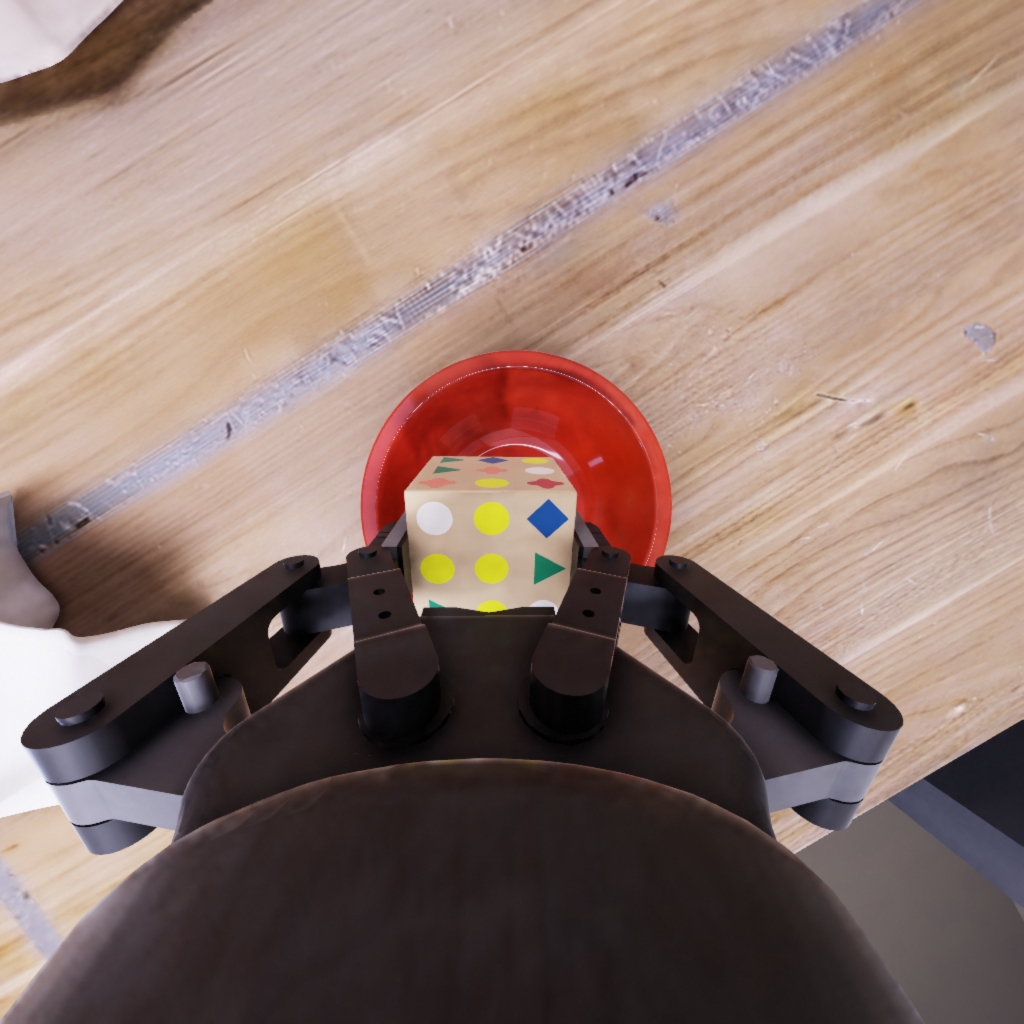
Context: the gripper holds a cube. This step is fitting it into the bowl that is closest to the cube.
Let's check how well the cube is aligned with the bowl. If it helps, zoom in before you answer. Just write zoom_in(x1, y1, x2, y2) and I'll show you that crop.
zoom_in(270, 260, 800, 790)
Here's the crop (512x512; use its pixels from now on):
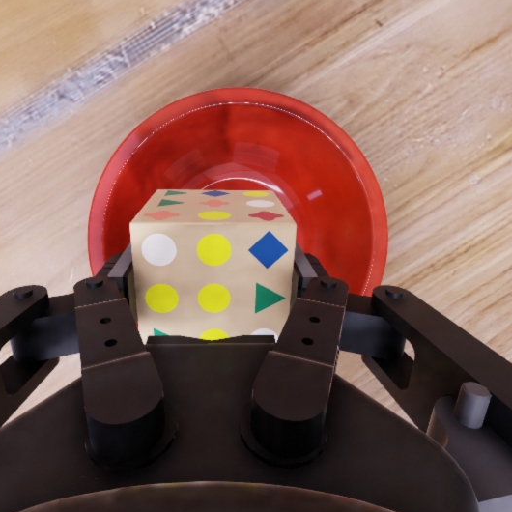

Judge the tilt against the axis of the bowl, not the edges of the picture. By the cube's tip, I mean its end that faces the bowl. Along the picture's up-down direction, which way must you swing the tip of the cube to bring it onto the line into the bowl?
Downward

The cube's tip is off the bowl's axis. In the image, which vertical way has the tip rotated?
Up

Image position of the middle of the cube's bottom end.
(215, 244)

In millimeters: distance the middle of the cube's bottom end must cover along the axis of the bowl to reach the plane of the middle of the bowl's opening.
Unclear from nearly end-on: about 4 to 25 mm. A side view would settle it.

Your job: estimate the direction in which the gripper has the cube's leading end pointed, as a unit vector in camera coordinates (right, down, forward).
[-0.04, -0.34, 0.94]

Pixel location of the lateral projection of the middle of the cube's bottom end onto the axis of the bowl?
(241, 243)

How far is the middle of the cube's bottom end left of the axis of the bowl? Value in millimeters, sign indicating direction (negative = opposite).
13.1

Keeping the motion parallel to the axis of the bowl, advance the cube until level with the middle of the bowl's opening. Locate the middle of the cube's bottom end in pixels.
(215, 242)
